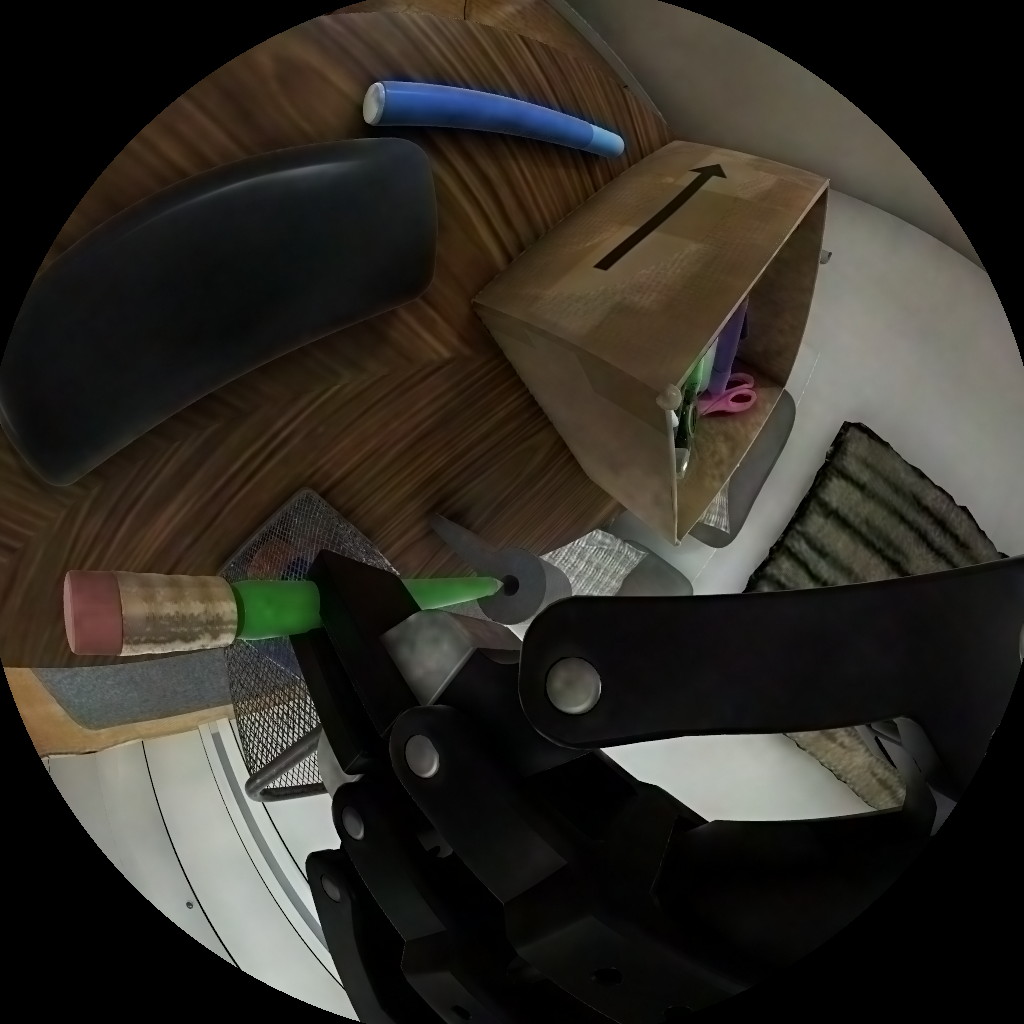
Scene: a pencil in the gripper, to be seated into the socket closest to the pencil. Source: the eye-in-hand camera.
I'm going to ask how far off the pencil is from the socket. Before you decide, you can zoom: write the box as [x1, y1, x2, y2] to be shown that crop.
[470, 540, 570, 640]
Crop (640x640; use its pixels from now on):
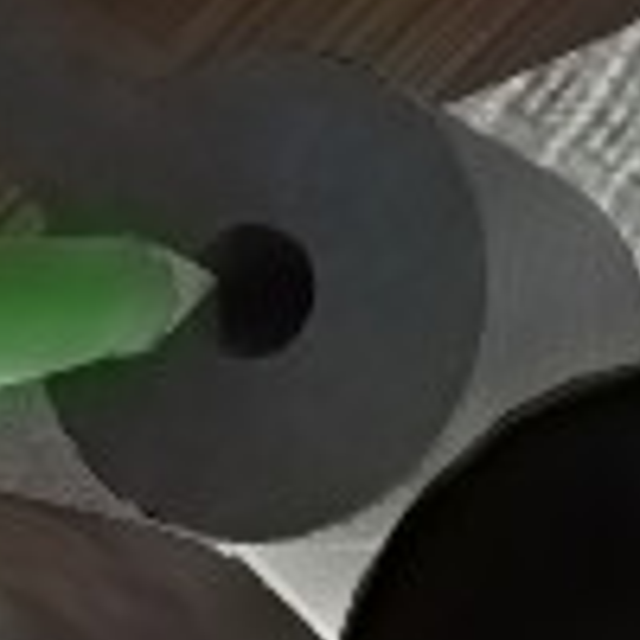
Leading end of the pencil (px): (207, 280)
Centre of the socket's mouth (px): (250, 291)
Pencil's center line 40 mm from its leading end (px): (52, 303)
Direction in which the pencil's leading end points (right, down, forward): [0.23, 0.15, 0.96]
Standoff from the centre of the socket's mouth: 2.6 mm
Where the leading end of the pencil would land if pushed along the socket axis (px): (220, 284)
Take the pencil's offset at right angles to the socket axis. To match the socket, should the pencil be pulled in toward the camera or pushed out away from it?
Pulled in
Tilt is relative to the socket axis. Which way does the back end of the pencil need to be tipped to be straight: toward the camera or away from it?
The back end needs to be tipped away from the camera.
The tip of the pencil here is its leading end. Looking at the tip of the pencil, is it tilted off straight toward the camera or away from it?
Away
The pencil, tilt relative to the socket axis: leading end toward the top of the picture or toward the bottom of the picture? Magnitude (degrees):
Up, 6.3°
